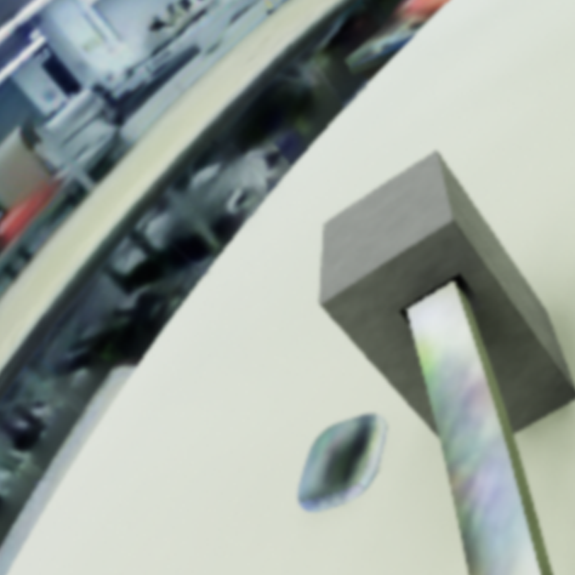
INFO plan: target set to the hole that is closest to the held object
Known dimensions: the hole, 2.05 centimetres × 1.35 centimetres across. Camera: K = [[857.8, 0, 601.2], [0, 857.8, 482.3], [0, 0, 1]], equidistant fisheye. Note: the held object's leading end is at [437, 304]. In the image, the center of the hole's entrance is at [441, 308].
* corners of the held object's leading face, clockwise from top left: [406, 308], [453, 280], [467, 299], [421, 326]
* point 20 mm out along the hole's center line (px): [448, 347]
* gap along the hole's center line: 7.3 mm
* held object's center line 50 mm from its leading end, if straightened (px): [457, 416]
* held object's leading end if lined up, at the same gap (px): [444, 322]
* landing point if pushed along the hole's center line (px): [435, 291]
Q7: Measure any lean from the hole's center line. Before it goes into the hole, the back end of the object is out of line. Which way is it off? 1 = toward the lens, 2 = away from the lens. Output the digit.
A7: 2
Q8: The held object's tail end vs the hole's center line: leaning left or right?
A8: right
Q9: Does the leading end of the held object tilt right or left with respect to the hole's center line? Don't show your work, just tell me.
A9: left
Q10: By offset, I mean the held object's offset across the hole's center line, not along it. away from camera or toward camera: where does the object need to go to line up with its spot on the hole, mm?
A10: away from camera, 6.1 mm
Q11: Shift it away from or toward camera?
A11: Away
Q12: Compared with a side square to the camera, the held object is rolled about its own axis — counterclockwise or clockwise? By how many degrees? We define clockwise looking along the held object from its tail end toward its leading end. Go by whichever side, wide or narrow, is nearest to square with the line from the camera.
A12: counterclockwise, 17°
